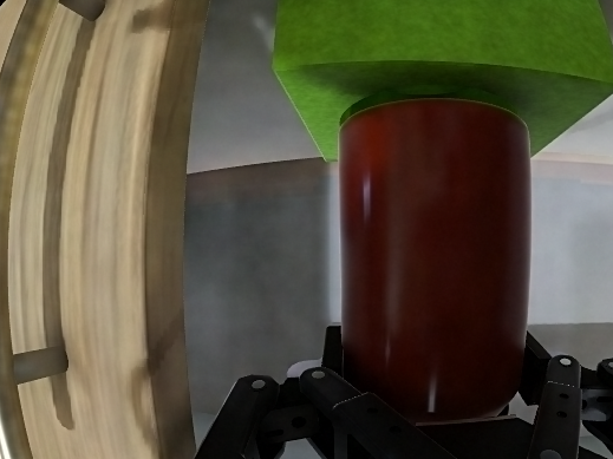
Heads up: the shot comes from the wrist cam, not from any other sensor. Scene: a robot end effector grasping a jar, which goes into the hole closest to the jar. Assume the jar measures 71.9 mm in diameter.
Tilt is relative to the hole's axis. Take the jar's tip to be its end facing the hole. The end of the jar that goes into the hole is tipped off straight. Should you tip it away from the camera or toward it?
away
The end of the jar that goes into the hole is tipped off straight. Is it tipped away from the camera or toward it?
toward
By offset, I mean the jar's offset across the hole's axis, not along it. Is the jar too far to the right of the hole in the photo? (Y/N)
Y
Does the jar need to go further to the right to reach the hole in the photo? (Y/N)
N
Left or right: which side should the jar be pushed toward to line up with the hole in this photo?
left
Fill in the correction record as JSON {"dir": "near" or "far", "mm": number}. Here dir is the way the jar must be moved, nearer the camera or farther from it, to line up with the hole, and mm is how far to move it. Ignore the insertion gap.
{"dir": "far", "mm": 15.2}
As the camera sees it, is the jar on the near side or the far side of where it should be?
the near side
